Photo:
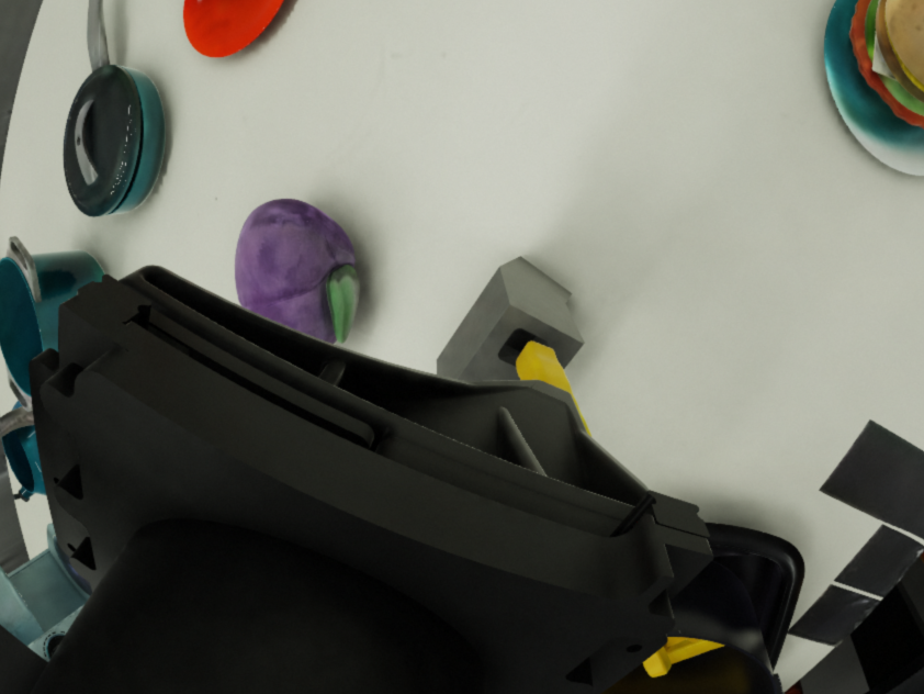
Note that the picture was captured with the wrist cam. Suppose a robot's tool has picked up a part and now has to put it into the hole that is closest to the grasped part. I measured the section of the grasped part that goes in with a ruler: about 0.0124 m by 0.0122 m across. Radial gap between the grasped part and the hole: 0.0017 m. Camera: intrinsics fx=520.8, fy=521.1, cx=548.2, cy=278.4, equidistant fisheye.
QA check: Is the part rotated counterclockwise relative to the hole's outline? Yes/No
Yes
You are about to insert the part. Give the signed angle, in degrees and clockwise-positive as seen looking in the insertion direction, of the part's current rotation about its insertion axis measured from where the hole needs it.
-5°
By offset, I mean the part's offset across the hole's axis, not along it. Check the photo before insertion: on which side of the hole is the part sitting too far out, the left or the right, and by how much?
The right, 4 mm
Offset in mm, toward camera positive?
2 mm
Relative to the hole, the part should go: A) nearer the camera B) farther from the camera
B
